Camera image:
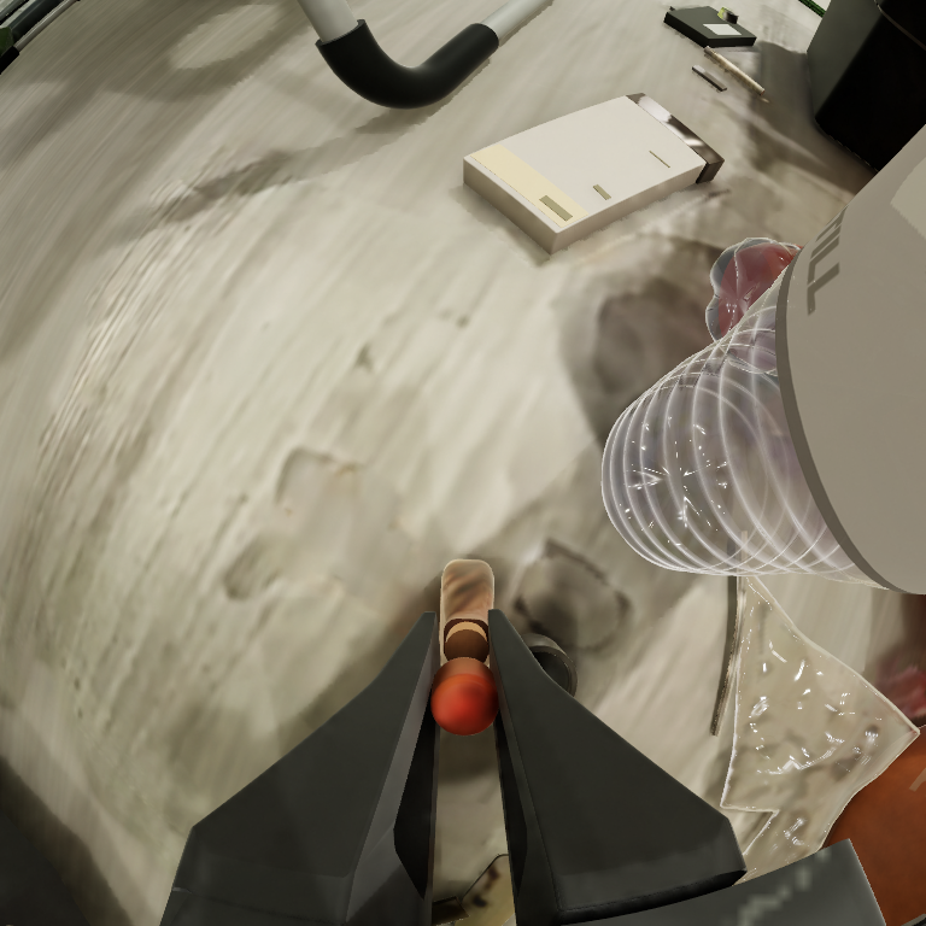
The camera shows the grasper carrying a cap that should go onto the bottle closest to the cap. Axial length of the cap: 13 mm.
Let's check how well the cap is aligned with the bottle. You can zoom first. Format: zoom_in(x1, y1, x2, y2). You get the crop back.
zoom_in(370, 590, 520, 740)
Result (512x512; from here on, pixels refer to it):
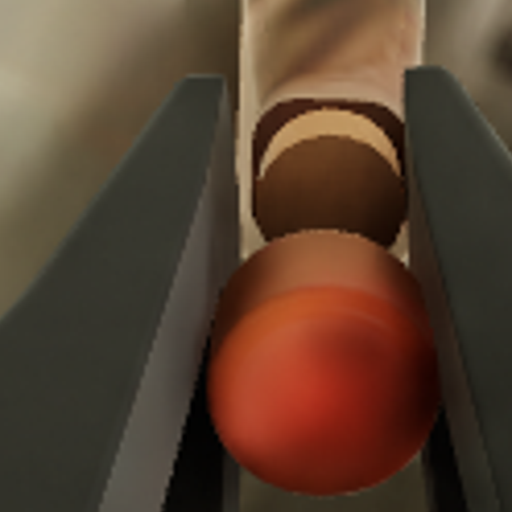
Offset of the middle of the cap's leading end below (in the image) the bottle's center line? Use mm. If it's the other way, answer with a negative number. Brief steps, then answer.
Leading end at (322, 325), bottle at (330, 206)
Gap along the axis ≈ 6.4 mm
Pushed straight on, it lands at (322, 295)
Its miss has a component of 89.2 px toward the bottom of the picture
Scale that way ≈ 15.1 px/mm
Offset = 89.2 / 15.1 = 5.9 mm
Answer: +5.9
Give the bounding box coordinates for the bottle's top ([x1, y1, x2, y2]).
[254, 134, 405, 276]
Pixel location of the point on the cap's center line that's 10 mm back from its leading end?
(323, 380)
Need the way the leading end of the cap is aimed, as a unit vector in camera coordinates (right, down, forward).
[0.00, 0.16, 0.99]
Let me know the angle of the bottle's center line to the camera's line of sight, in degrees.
13
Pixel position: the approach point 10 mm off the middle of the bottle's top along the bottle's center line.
(330, 246)
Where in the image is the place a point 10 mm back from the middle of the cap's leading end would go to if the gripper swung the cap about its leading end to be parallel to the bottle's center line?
(321, 380)
